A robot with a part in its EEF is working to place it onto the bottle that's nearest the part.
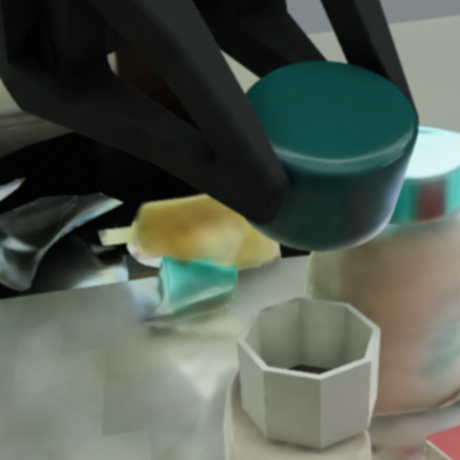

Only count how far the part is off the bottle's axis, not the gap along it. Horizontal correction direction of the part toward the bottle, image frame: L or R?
L
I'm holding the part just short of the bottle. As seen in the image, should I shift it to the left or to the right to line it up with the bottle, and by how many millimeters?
To the left, 1.3 mm
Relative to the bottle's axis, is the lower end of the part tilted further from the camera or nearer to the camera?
further
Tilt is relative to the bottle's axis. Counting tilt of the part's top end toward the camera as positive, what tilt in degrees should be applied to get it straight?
-21°
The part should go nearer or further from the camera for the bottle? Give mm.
Nearer, 23.9 mm.
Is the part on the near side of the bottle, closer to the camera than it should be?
No
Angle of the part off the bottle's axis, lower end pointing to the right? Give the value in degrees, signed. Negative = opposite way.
-8
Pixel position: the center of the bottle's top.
x=308, y=334
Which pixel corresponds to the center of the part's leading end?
x=313, y=190
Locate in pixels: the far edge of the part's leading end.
x=317, y=137
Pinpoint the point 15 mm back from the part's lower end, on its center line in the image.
x=323, y=138
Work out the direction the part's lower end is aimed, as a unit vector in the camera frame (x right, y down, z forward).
[0.01, 0.60, 0.80]
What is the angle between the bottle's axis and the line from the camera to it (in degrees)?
55
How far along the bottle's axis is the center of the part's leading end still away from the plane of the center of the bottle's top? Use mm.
22.3 mm
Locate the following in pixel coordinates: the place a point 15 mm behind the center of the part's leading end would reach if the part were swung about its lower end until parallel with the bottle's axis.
x=313, y=125
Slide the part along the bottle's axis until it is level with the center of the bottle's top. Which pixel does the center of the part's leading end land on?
x=314, y=276
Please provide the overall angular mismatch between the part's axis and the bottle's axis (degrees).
22
